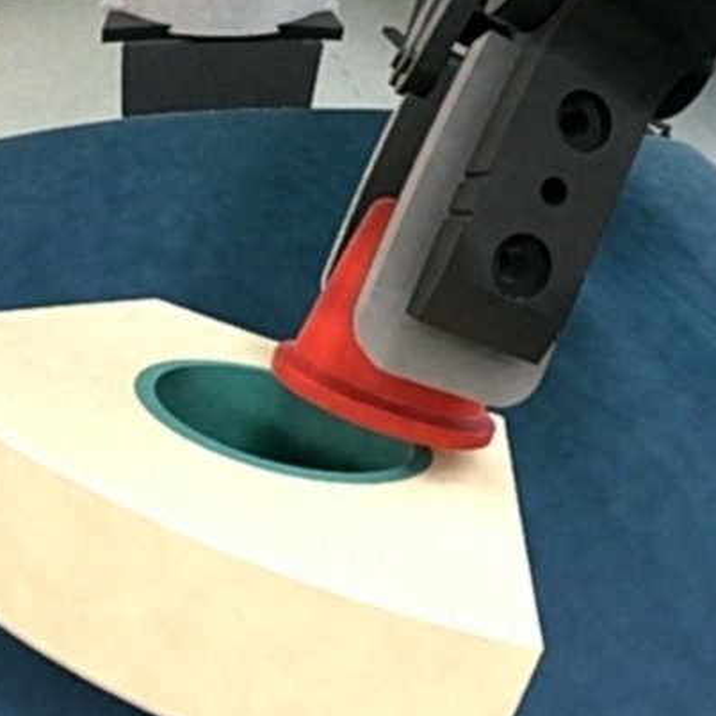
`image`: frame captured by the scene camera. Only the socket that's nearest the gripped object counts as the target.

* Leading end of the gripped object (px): x=381, y=399
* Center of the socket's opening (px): x=285, y=411
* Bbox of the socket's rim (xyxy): [153, 364, 414, 473]
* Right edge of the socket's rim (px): x=414, y=447
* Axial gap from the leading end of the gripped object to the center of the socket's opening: 5 mm
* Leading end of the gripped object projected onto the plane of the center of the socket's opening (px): x=372, y=430
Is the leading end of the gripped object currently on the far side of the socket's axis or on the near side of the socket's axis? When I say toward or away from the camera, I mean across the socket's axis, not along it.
Far side
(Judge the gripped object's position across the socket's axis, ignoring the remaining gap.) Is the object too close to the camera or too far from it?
Too far
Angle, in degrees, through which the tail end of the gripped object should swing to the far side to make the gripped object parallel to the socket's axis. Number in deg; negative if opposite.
-1
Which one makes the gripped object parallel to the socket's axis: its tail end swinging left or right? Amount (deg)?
3° left
